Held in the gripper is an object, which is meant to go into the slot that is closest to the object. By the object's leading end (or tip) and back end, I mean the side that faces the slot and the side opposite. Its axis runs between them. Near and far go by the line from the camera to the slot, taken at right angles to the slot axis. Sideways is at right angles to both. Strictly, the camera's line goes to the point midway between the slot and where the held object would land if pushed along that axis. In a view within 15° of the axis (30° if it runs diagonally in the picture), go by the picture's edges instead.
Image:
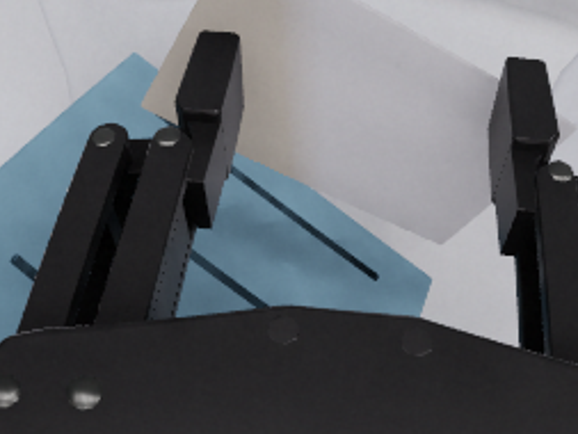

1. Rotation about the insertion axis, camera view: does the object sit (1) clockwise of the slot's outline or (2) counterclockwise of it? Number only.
2
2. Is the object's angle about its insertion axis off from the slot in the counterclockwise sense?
Yes.
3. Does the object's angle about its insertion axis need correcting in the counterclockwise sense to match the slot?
No.
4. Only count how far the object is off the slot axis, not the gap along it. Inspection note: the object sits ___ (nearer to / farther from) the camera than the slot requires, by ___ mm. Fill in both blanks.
Farther from, 7 mm
